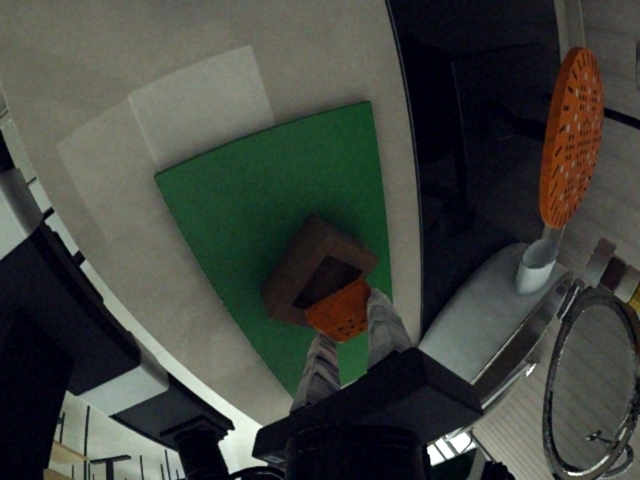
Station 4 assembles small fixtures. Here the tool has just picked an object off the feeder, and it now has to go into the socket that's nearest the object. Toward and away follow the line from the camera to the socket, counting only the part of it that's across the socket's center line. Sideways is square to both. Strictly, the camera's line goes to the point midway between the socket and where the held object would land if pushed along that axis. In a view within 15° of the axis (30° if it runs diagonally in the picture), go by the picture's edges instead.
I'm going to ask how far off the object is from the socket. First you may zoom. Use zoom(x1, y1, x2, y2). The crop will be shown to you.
zoom(250, 190, 420, 360)
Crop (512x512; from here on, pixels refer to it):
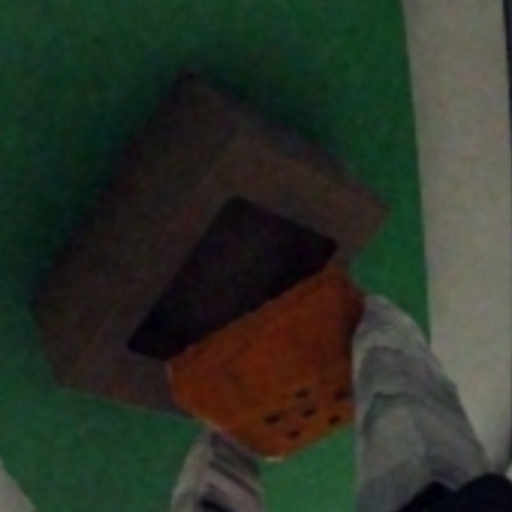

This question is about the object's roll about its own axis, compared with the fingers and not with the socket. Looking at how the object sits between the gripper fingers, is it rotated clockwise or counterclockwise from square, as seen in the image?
Clockwise

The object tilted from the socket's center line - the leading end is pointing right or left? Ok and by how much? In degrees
right, 15 deg

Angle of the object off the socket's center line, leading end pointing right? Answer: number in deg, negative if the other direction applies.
+15

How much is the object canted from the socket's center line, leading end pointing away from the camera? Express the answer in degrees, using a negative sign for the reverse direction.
-2

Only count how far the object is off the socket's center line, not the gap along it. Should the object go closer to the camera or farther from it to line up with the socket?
Closer

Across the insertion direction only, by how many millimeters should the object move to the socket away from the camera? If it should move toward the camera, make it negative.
-6.7 mm

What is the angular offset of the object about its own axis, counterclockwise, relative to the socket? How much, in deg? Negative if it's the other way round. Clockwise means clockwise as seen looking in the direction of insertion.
-17

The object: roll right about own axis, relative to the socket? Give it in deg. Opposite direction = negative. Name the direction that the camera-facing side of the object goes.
+17
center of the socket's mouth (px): (234, 296)
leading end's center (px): (286, 344)
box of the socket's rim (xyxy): [121, 192, 341, 381]
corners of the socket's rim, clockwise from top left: (231, 192), (341, 243), (237, 381), (121, 349)
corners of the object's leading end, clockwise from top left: (164, 356), (333, 257), (399, 331), (247, 415)
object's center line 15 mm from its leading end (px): (304, 398)
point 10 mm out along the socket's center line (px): (253, 322)
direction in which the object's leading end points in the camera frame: [-0.19, -0.61, 0.77]
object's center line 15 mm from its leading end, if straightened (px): (318, 388)
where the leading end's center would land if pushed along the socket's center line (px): (256, 304)
